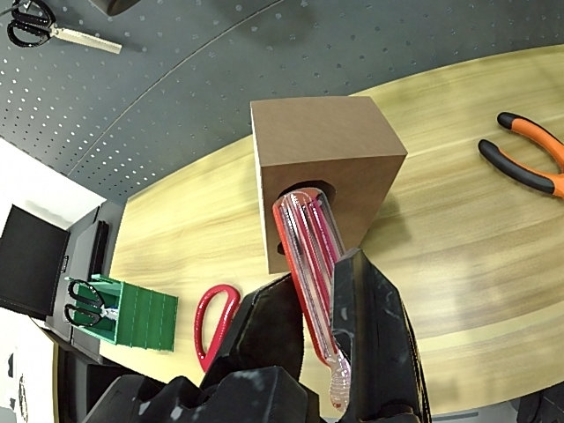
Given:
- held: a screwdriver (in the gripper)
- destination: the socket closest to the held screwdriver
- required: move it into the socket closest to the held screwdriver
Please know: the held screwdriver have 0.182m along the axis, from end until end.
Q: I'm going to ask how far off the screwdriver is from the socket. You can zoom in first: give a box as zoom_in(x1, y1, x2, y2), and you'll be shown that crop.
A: zoom_in(180, 130, 390, 340)
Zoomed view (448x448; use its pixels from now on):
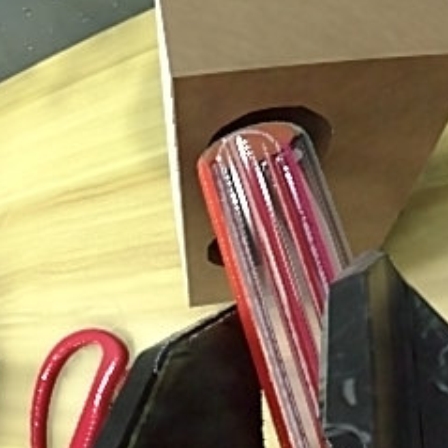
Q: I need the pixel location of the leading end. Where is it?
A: [249, 143]
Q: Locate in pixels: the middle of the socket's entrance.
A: [270, 148]
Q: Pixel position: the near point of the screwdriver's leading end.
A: [244, 121]
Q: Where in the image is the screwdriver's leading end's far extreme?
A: [253, 161]
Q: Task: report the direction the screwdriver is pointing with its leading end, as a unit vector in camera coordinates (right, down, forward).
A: [-0.28, -0.90, 0.33]
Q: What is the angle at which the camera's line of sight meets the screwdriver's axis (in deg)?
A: 69 degrees
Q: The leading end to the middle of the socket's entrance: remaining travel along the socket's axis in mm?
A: 2.4 mm
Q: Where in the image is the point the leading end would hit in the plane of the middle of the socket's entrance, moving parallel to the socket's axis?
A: [246, 133]
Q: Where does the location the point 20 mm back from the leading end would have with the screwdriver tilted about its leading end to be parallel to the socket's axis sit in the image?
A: [271, 236]
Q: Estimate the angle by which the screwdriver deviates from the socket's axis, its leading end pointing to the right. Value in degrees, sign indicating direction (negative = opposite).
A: -4
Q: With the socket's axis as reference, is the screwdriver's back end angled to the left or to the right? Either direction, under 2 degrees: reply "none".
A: right
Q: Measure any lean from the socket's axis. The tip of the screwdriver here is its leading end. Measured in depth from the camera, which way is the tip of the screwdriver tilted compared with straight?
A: Toward the camera
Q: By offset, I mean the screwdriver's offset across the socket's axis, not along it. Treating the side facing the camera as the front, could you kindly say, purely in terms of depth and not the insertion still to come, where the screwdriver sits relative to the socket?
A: In front of it
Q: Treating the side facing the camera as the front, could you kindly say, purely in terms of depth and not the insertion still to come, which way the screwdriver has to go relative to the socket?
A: Toward the back
